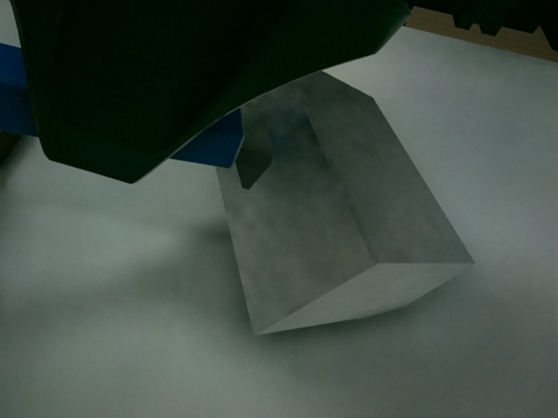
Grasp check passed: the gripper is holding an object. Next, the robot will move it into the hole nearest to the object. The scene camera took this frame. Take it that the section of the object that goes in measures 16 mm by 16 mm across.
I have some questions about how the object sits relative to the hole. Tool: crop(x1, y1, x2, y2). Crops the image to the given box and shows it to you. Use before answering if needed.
crop(160, 70, 330, 240)
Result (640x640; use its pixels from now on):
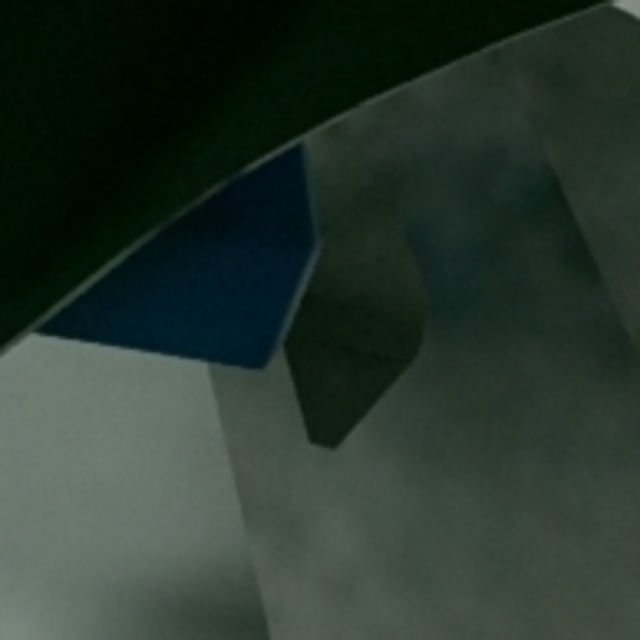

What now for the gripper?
Tilt the object's tail end 4° up in the image and 15° closer to the camera, pivoting on its leading end. Shift the object 0.0038 m down in the image and 0.0045 m closer to the camera. Then slide it straight in.

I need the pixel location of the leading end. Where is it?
(294, 252)

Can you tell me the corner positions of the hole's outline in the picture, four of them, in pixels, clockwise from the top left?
(379, 160), (440, 330), (316, 470), (272, 307)

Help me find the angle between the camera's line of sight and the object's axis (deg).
76

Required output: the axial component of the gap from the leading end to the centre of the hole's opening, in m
0.0033

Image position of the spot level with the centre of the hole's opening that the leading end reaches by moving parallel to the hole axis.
(330, 262)
